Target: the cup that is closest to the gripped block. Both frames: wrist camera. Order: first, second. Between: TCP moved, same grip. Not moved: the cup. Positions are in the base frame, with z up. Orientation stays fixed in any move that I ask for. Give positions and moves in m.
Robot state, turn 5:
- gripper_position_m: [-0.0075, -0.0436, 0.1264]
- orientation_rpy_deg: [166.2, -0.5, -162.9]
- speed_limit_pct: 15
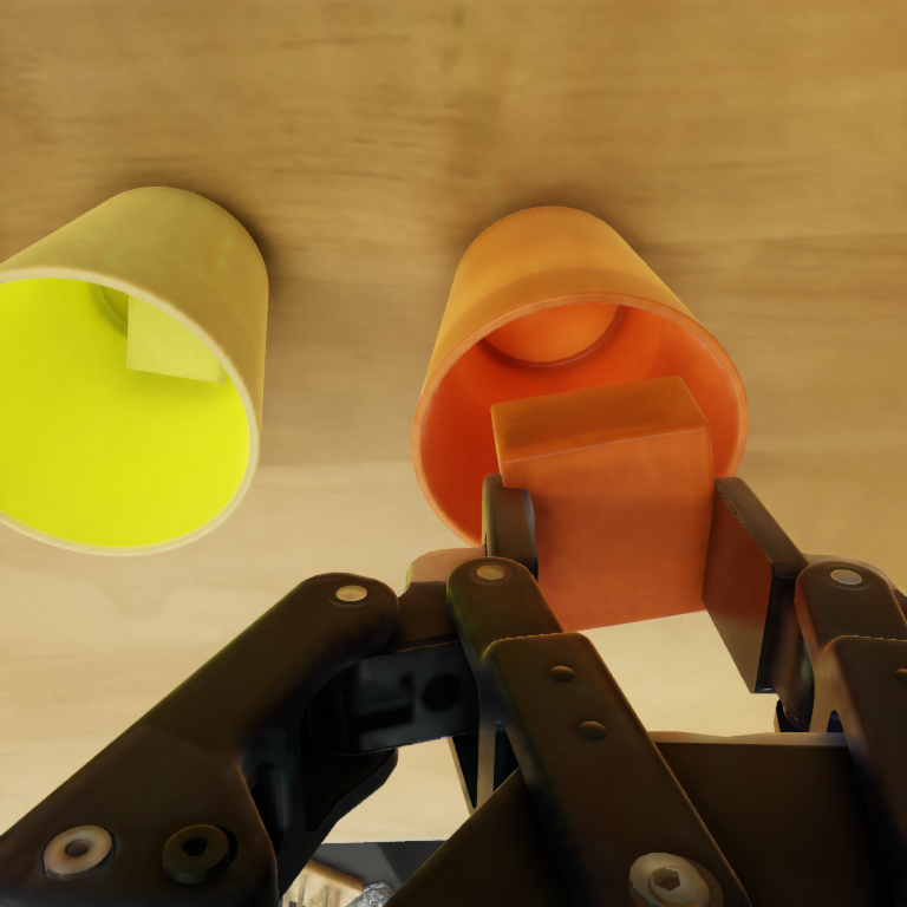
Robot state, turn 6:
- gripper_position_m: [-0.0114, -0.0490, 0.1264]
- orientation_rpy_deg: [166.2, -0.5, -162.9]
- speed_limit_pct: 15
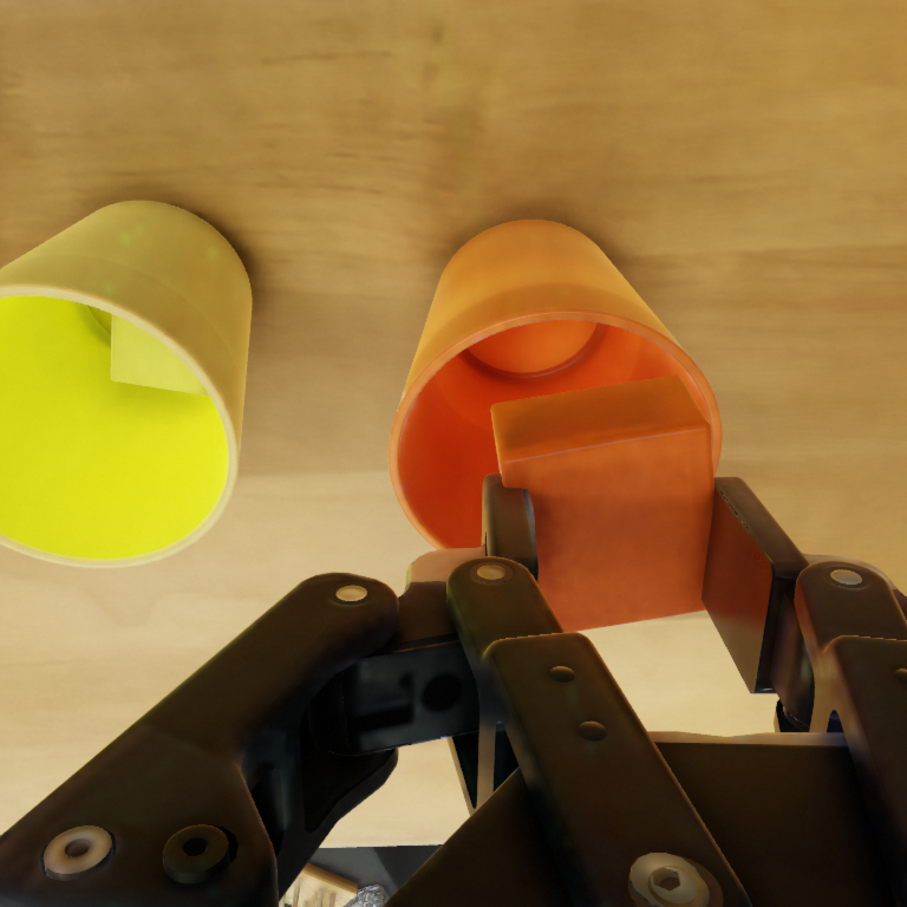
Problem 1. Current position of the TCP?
[-0.0114, -0.0490, 0.1264]
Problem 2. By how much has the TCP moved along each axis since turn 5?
[-0.0039, -0.0054, 0.0000]
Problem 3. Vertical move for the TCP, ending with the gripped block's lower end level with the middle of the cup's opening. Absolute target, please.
[-0.0114, -0.0490, 0.1023]
